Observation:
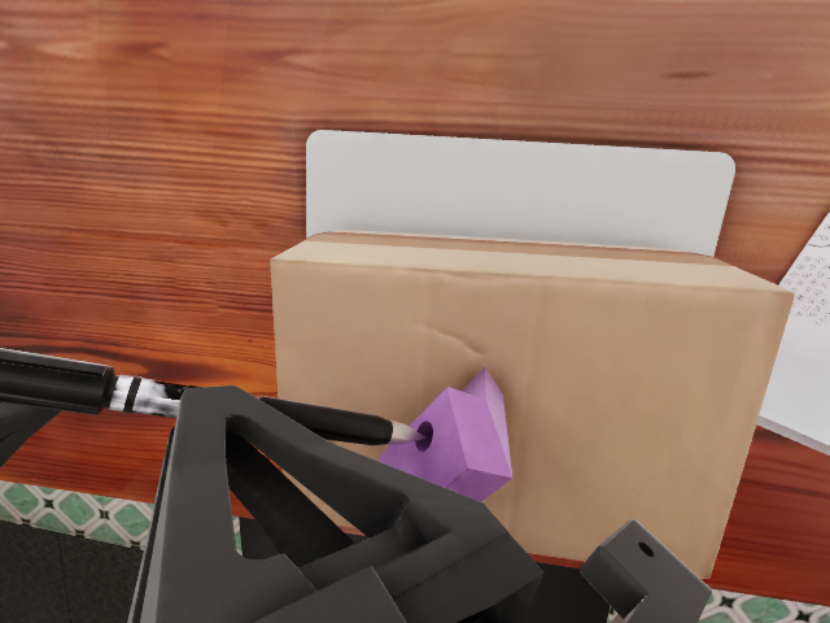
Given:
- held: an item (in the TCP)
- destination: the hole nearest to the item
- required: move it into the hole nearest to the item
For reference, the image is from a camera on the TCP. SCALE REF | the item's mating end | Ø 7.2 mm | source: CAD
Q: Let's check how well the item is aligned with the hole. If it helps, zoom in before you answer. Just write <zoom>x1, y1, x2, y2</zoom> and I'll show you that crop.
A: <zoom>320, 370, 470, 520</zoom>
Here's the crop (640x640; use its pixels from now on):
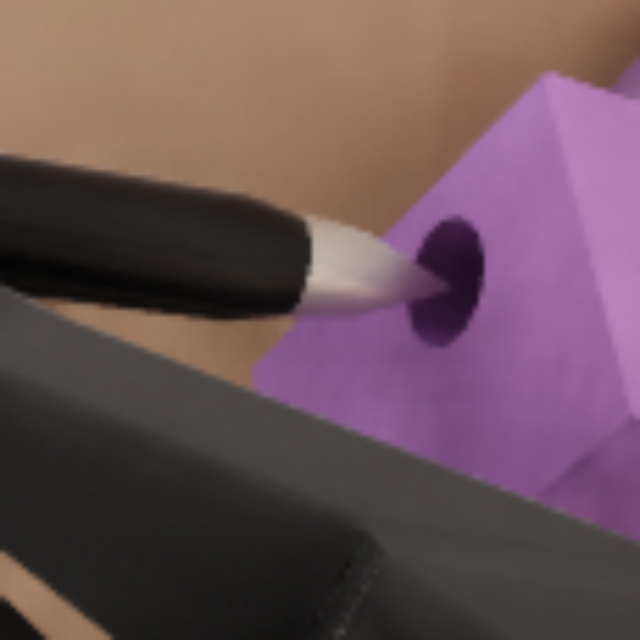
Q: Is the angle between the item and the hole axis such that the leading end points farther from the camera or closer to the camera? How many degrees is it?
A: closer, 3.3 degrees
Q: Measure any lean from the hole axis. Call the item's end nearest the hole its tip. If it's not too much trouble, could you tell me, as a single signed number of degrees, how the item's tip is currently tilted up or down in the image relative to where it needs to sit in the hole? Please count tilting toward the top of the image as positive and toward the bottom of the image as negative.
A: +4.8°
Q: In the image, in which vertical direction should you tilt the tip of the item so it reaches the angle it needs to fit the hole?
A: Down
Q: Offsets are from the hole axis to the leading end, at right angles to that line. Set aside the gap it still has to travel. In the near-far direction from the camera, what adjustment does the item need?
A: Move it farther from the camera.
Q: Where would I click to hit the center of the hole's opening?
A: (445, 281)
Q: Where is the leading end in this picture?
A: (453, 288)
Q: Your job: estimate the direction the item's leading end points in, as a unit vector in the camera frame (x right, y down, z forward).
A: [0.87, 0.25, 0.44]
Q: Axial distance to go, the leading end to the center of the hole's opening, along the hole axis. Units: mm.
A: 1.6 mm
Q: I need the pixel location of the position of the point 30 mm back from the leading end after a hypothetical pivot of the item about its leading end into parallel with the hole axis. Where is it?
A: (123, 205)
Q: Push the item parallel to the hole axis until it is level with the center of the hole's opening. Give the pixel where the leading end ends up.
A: (469, 292)
